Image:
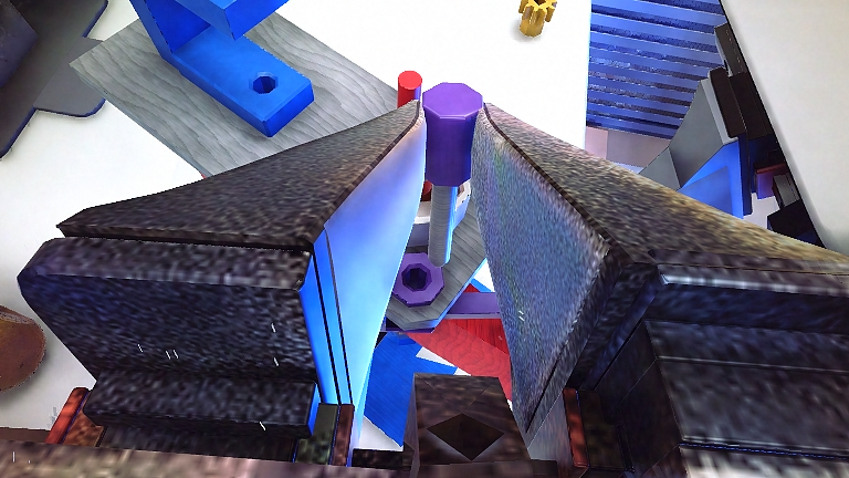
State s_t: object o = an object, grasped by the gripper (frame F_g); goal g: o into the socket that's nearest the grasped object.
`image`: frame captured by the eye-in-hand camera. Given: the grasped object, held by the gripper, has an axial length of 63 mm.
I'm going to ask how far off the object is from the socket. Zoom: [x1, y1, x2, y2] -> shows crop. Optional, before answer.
[360, 170, 500, 310]
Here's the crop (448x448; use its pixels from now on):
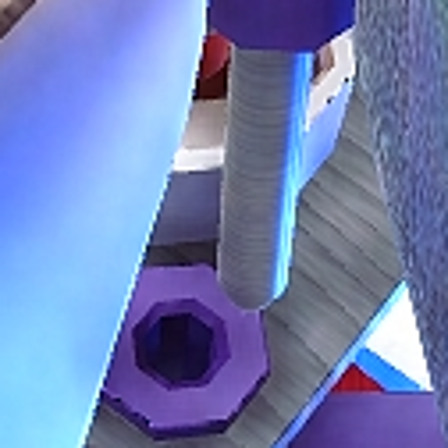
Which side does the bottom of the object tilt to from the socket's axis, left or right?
Right
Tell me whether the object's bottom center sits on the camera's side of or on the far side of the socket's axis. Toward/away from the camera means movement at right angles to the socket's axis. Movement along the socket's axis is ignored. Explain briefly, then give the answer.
Bottom at (250, 297), socket at (181, 343)
Gap along the axis ≈ 6.9 mm
Pushed straight in, it lands at (244, 321)
Its miss has a component of 33.4 px away from the camera
Scale that way ≈ 8.89 px/mm
Offset = 33.4 / 8.89 = 3.8 mm
Answer: Far side
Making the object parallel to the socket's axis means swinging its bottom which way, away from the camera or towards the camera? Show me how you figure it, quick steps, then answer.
If it were straight, the object would be seen about 23° from end-on
It's seen about 36° from end-on
Its top leans 36 - 23 = 13° away from the camera, so its bottom points towards the camera
Answer: Away
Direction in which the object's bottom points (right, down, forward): [-0.03, 0.62, 0.78]
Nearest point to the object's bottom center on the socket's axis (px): (184, 319)
